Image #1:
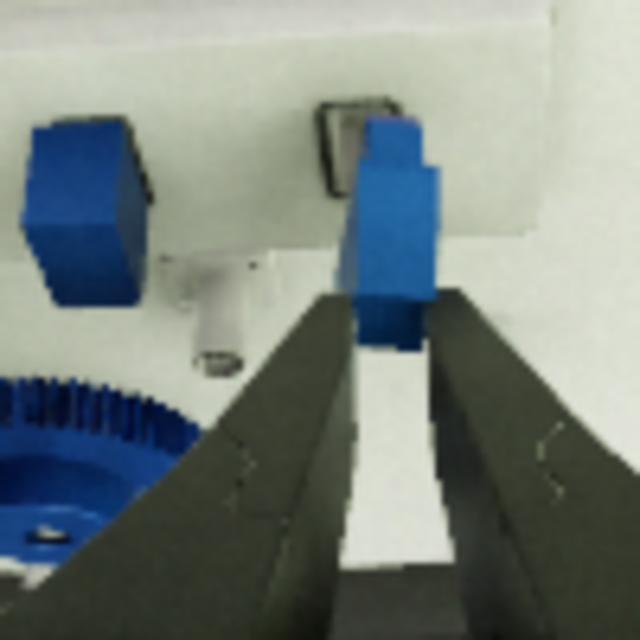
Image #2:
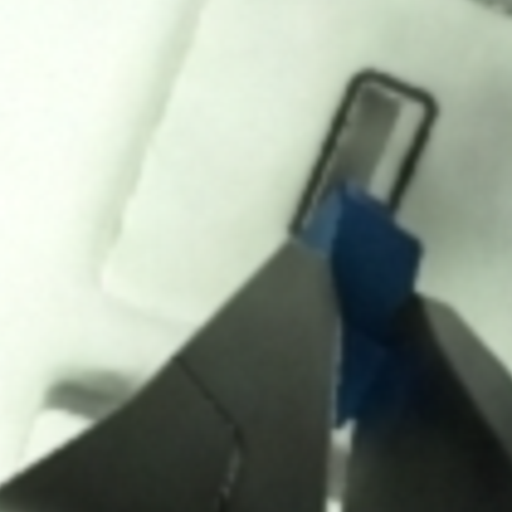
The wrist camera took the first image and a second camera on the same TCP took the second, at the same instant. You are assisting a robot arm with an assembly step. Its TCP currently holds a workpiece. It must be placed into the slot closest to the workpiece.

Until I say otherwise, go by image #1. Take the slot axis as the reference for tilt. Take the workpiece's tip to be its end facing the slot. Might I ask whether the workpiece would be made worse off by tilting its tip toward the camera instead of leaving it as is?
No
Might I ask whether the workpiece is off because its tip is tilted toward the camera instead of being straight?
No
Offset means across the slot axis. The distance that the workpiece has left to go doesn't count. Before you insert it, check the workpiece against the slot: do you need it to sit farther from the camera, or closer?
Farther
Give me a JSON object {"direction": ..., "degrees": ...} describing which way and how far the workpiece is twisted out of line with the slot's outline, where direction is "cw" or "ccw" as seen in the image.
{"direction": "cw", "degrees": 12}
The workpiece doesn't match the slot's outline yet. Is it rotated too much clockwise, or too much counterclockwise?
It's rotated too much clockwise.
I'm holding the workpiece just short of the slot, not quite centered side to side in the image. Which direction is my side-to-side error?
Rightward.
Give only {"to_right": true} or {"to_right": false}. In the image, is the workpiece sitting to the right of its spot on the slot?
{"to_right": true}
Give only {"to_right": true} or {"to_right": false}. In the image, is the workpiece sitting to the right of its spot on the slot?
{"to_right": true}
